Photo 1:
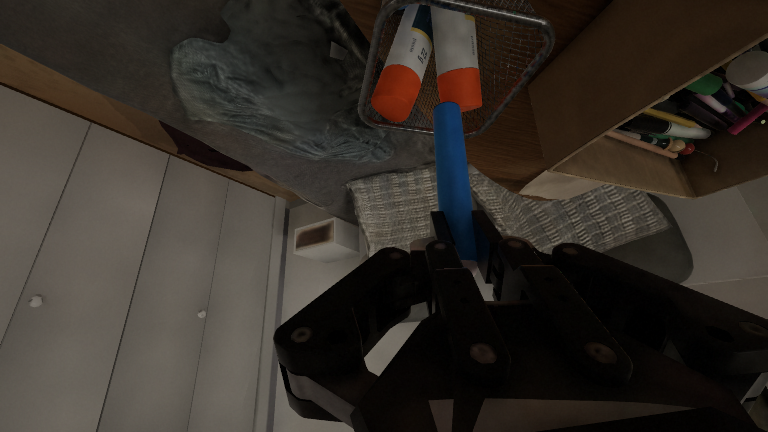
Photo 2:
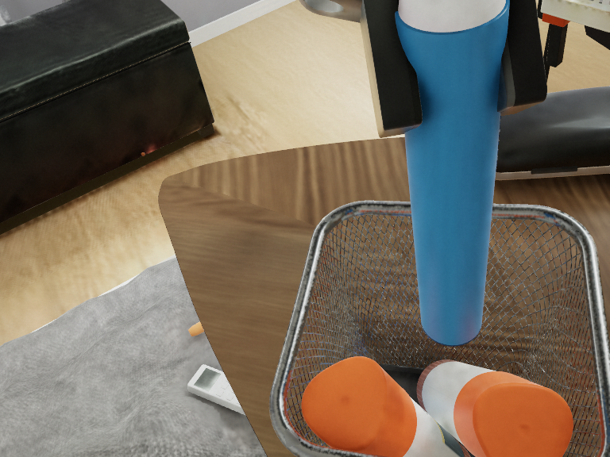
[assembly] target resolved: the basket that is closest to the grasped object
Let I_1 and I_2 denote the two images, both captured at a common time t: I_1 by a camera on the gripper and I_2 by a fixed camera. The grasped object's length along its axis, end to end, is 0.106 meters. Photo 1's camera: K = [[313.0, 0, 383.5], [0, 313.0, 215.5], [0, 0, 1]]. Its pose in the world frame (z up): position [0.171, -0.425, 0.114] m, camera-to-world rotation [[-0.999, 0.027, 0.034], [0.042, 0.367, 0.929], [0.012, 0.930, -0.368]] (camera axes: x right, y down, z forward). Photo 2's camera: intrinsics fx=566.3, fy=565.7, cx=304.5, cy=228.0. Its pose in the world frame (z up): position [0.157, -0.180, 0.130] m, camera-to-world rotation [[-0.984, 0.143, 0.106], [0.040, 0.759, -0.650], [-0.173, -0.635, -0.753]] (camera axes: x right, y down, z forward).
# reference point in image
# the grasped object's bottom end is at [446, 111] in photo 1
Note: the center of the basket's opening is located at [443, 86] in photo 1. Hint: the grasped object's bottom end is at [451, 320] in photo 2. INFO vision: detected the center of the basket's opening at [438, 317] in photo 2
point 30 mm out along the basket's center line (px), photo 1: [447, 126]
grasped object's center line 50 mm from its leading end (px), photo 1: [452, 181]
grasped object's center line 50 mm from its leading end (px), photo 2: [450, 202]
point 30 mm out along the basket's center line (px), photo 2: [439, 261]
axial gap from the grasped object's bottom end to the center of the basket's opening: 12.1 mm
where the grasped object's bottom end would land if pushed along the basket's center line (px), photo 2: [450, 340]
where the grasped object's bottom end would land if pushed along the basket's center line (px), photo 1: [444, 96]
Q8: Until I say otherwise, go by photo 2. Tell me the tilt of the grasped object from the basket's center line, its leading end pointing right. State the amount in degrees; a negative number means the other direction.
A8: 1.2
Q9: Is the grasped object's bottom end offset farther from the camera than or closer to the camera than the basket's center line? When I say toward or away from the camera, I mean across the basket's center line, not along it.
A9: closer
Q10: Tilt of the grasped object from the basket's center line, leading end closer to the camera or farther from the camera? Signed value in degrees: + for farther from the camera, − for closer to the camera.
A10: -1.2
